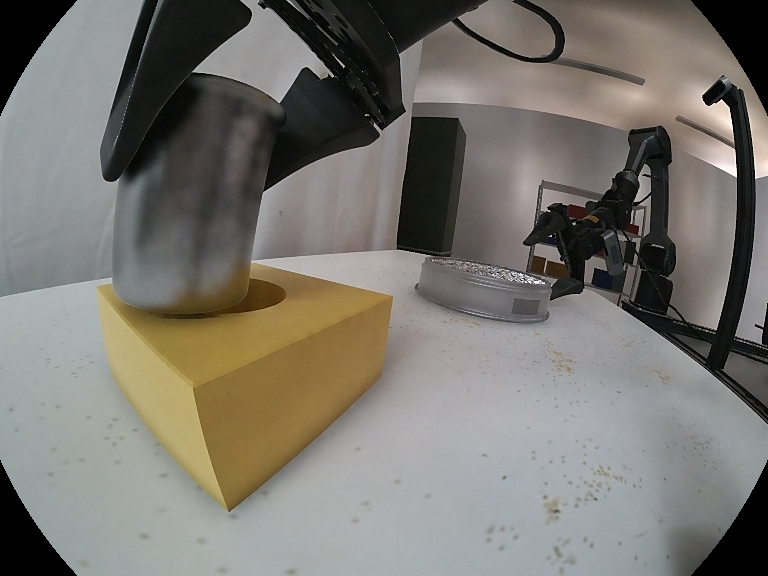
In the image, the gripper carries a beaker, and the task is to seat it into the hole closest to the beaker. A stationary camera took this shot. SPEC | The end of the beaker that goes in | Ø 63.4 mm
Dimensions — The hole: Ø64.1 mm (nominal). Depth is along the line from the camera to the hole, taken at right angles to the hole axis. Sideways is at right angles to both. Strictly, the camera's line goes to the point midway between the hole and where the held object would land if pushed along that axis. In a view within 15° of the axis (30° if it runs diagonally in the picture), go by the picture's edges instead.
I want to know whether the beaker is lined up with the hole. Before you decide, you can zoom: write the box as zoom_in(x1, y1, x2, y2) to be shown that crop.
zoom_in(0, 0, 430, 430)
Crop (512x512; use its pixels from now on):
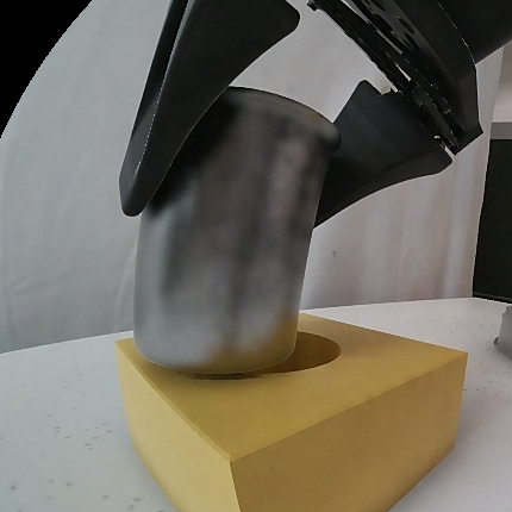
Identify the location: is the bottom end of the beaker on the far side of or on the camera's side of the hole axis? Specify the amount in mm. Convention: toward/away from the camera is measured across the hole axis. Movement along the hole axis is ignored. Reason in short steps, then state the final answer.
Leading end at [214, 347], hole at [264, 346]
Gap along the axis ≈ 2.6 mm
Pushed straight in, it lands at [214, 354]
Its miss has a component of 6.7 px towards the camera
Scale that way ≈ 0.72 px/mm
Offset = 6.7 / 0.72 = 9.3 mm
Answer: 9.3 mm to the camera's side
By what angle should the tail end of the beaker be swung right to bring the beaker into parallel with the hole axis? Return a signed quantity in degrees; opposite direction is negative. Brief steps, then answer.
Leading end at [214, 347]
50 mm back along its center line: [229, 207]
If it were straight, that would be at [220, 207]
The difference has a component of 9.5 px right
At about 2.68 px/mm, that's 9.5 / 2.68 = 3.5 mm
Its tail end leans asin(3.5 / 50) = 4° that way, so its leading end points left
Answer: -4
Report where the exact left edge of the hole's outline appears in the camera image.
[188, 348]
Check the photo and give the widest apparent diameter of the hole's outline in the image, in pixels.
153
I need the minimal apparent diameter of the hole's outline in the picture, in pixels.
45
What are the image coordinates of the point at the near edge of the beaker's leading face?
[208, 376]
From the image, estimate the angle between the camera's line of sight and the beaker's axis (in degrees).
74
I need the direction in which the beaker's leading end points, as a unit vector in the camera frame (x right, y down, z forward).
[-0.19, 0.97, 0.18]
